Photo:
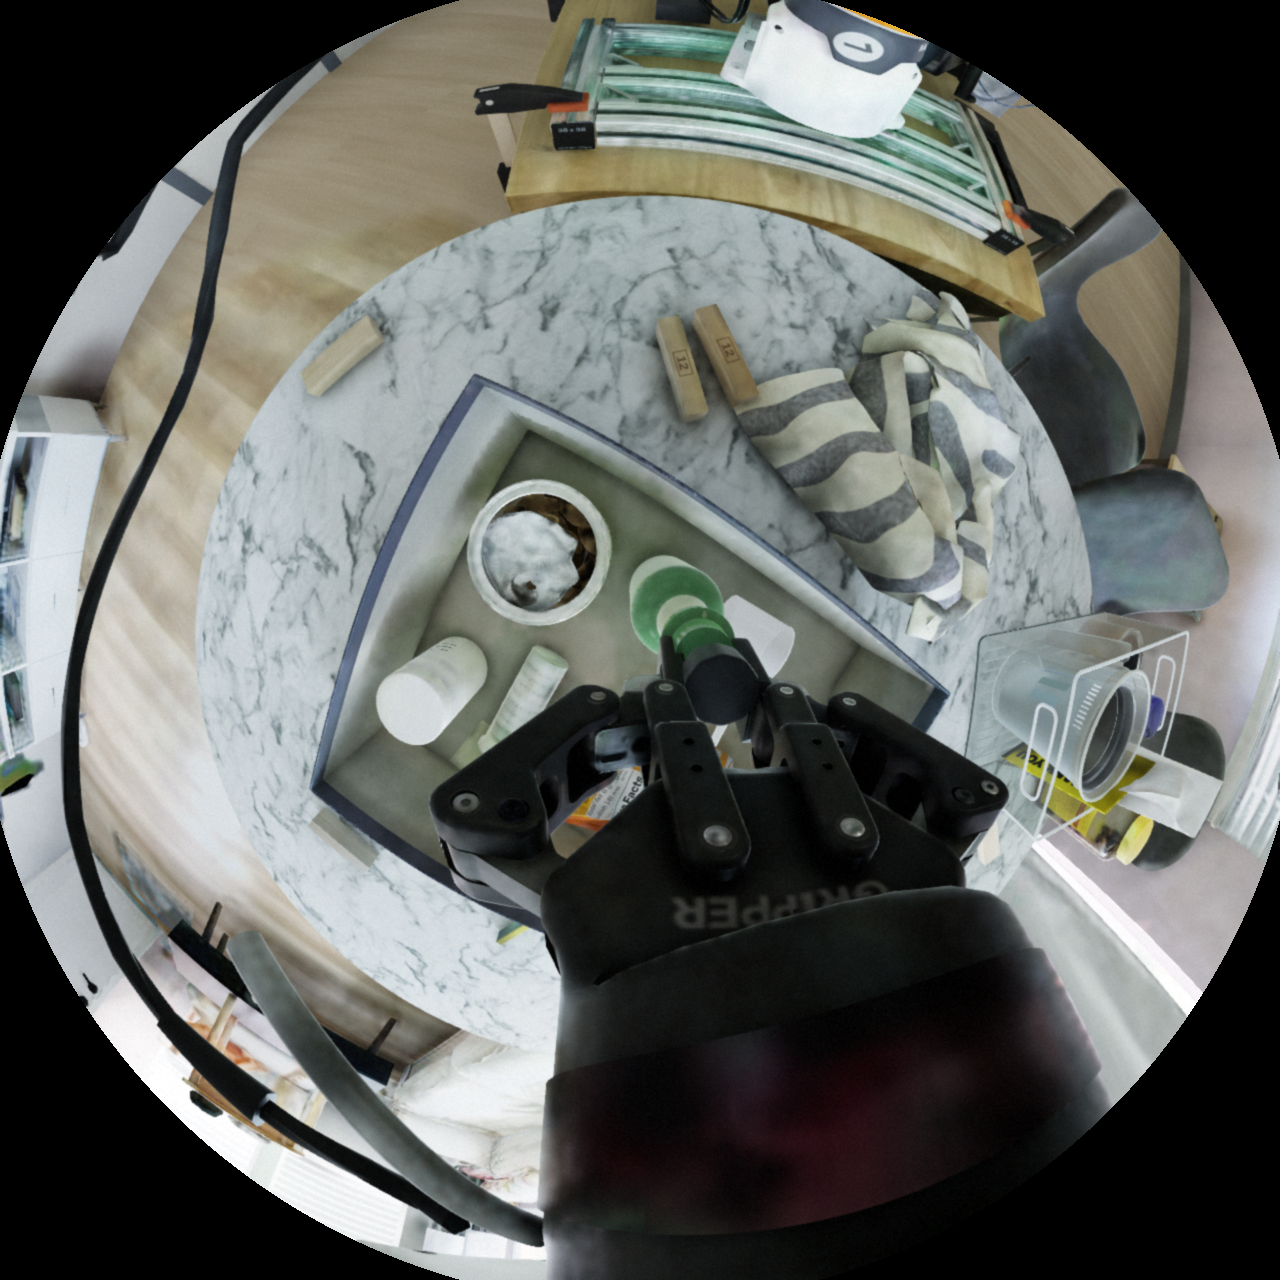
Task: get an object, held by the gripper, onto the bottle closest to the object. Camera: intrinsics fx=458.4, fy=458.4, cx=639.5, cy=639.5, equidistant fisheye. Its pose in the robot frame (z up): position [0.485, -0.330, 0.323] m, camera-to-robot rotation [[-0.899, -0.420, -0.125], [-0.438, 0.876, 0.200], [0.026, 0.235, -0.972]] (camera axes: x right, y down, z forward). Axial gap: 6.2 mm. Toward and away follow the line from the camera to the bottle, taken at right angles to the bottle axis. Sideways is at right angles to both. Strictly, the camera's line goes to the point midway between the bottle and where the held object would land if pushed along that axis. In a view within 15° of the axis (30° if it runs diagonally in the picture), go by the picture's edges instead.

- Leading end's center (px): (713, 676)
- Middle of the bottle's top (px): (705, 656)
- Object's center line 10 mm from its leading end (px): (719, 686)
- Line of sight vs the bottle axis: 18°
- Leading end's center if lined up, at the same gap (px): (708, 662)
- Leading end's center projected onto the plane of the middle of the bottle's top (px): (710, 670)

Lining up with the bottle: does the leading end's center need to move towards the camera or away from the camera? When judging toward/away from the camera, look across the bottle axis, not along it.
Towards

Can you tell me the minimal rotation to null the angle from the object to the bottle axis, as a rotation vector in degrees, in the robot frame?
[1, -1, 0]

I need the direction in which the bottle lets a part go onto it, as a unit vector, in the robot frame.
[0.00, 0.00, -1.00]

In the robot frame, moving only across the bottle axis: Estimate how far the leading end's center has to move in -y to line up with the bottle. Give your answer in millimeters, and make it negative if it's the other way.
3.4

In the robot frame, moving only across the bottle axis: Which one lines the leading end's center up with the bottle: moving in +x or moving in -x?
+x
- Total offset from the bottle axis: 5.2 mm
